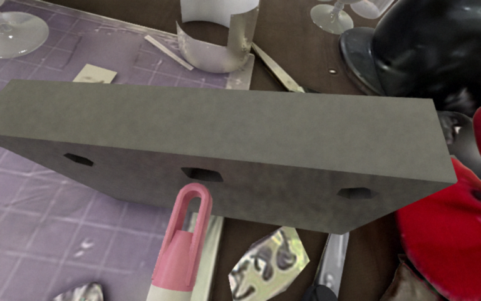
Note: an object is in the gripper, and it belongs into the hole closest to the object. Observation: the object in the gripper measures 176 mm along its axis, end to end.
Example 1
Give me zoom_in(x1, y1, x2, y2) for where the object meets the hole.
zoom_in(110, 131, 280, 301)
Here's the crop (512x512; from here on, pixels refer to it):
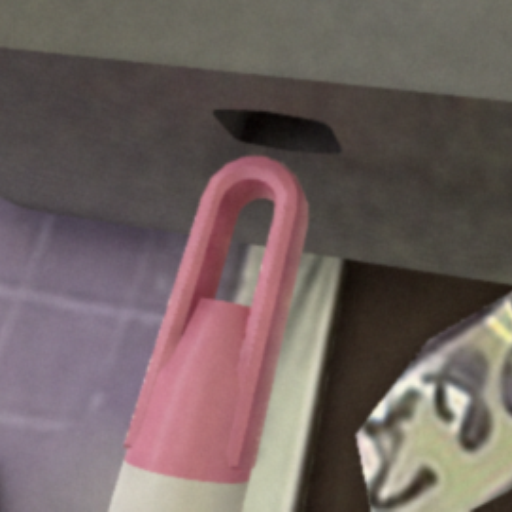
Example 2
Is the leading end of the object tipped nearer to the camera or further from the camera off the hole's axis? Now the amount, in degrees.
0°
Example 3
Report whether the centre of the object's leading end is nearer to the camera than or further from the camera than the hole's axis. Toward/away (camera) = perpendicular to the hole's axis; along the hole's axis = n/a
further
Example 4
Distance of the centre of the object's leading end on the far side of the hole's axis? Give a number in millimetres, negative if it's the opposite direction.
2.8
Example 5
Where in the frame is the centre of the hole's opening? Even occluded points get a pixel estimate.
(279, 132)
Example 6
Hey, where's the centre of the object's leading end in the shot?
(269, 163)
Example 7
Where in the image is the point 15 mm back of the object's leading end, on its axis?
(236, 287)
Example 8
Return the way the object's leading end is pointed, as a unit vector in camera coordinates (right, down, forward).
[0.17, -0.88, 0.45]
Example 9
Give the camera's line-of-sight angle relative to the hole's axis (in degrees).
71
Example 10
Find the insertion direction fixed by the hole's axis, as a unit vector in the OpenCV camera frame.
[0.17, -0.87, 0.46]
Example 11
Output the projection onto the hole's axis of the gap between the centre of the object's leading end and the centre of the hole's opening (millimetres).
3.2
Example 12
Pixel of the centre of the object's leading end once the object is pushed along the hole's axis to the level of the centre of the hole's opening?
(275, 139)
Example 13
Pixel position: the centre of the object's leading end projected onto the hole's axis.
(272, 157)
